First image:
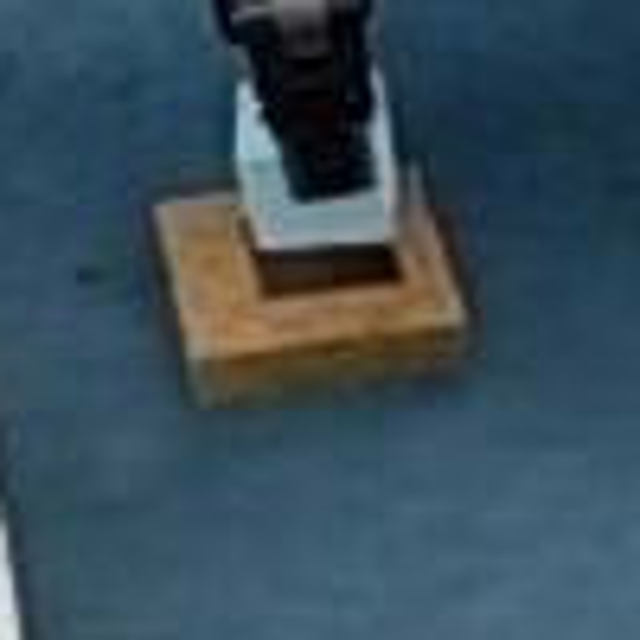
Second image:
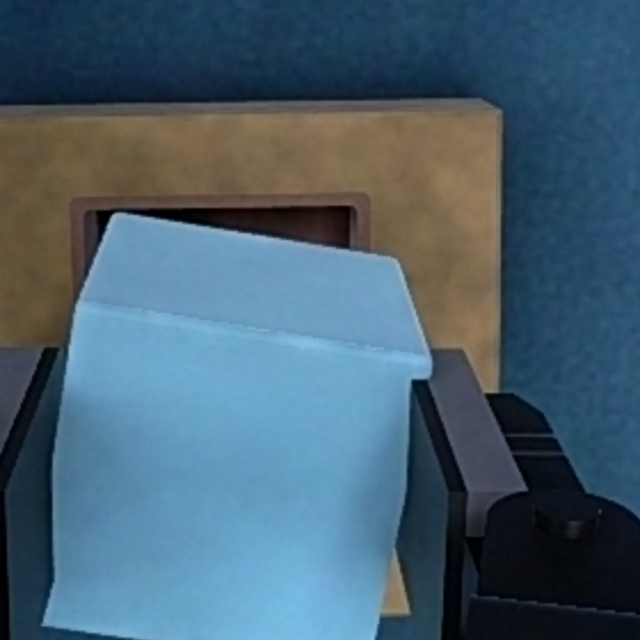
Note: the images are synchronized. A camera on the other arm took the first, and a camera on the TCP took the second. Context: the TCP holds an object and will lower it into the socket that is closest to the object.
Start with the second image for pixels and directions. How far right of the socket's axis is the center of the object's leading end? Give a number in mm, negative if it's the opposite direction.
1.7
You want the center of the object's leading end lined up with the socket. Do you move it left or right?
Left
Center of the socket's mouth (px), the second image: (223, 340)
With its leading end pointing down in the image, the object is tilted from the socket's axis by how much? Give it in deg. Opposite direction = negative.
-5
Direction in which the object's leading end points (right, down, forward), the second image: [-0.02, -0.24, 0.97]
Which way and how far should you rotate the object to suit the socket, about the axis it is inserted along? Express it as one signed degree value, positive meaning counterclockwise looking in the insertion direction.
+11°
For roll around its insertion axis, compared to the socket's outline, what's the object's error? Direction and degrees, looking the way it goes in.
Clockwise 11°
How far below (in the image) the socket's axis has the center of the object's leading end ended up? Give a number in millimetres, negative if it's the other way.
-1.5
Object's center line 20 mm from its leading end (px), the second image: (230, 430)
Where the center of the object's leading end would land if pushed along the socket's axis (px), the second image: (235, 329)
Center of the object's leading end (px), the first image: (325, 205)
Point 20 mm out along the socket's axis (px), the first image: (319, 201)
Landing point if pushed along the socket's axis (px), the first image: (328, 252)
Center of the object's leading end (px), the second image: (233, 367)
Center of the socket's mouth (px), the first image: (322, 249)
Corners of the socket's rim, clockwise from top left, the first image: (243, 220), (377, 201), (403, 281), (264, 300)
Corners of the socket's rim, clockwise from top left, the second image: (82, 209), (357, 205), (358, 466), (92, 471)
